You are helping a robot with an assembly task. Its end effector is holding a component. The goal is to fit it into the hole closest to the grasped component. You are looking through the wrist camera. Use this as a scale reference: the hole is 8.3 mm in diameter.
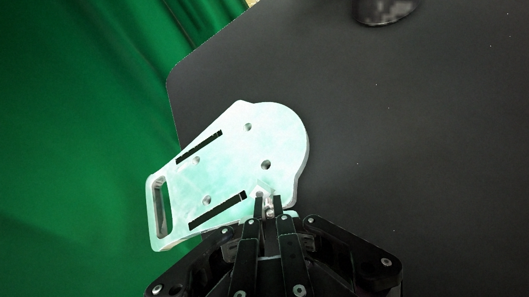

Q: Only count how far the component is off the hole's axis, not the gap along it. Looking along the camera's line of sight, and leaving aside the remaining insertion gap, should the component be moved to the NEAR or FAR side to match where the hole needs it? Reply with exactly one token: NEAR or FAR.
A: NEAR
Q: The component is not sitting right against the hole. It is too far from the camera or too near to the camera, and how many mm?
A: Too far from the camera, by 7.3 mm.
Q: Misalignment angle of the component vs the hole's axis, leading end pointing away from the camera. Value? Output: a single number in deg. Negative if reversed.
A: -3
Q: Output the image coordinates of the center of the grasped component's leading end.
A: [268, 200]
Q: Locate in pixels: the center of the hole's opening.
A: [259, 194]
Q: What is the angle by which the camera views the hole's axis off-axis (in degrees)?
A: 23
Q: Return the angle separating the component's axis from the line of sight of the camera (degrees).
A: 28
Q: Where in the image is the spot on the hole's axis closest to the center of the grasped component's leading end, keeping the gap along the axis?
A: [259, 194]
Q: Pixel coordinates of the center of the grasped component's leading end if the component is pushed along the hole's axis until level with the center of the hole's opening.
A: [268, 200]
